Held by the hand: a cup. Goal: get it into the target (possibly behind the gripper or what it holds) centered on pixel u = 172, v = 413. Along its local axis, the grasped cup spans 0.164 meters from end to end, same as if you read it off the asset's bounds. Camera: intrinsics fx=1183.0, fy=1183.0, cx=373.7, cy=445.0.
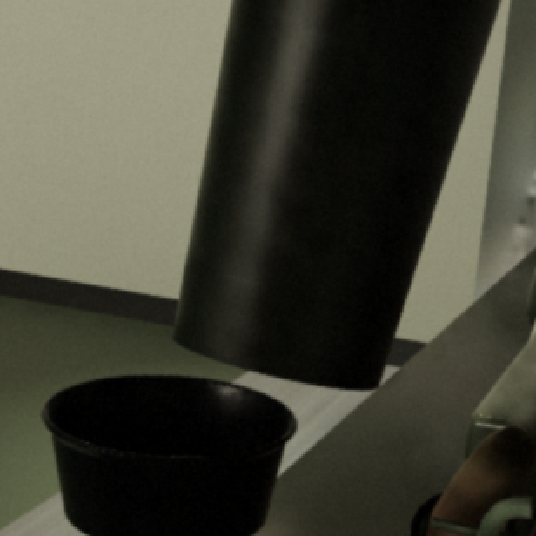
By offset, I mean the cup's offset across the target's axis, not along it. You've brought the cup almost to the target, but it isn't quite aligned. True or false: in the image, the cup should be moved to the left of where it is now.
True

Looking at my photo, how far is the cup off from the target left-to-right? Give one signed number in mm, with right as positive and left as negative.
+34 mm

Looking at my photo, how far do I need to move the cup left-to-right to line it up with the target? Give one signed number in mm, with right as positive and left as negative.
-34 mm

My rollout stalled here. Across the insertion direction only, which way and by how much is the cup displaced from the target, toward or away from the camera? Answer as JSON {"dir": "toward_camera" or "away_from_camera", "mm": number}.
{"dir": "toward_camera", "mm": 5}

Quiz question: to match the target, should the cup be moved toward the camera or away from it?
Away from it

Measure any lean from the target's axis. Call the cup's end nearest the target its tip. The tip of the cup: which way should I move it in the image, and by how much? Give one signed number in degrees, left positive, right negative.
-9.7°

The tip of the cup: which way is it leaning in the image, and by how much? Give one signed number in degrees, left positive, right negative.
9.7°

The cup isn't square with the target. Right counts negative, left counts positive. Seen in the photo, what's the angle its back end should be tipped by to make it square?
9.7°

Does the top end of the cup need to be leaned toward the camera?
Yes

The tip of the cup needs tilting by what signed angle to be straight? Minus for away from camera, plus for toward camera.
-8.7°

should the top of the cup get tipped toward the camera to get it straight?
yes
